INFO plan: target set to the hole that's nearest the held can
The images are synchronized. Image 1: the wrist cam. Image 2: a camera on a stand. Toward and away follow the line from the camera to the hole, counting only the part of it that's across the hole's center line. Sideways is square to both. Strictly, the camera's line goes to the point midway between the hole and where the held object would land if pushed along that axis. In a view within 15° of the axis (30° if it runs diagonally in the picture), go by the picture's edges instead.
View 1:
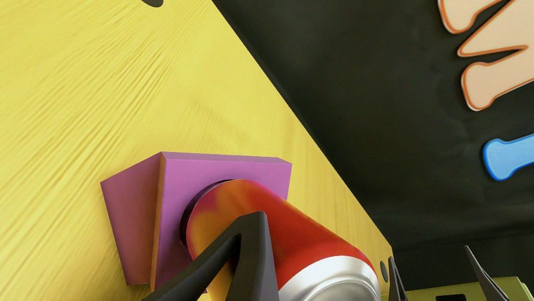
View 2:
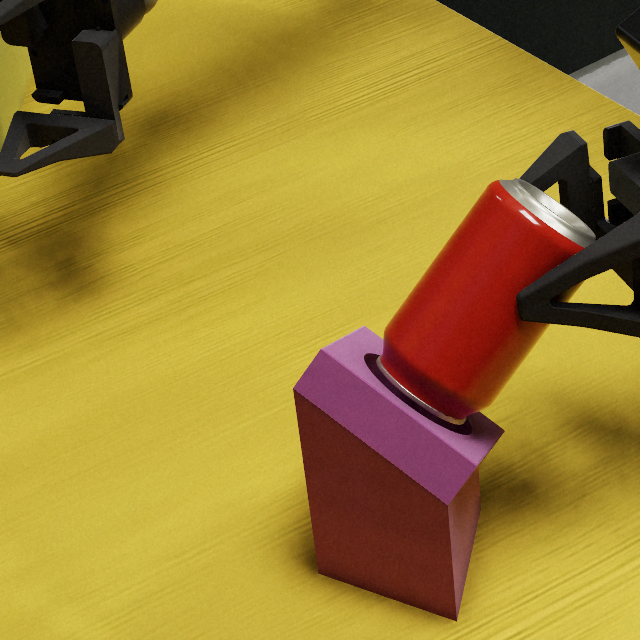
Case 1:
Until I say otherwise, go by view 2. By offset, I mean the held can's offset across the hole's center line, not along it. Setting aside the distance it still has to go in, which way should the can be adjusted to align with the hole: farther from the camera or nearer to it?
Farther

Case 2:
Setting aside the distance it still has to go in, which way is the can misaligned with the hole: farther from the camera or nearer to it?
Nearer
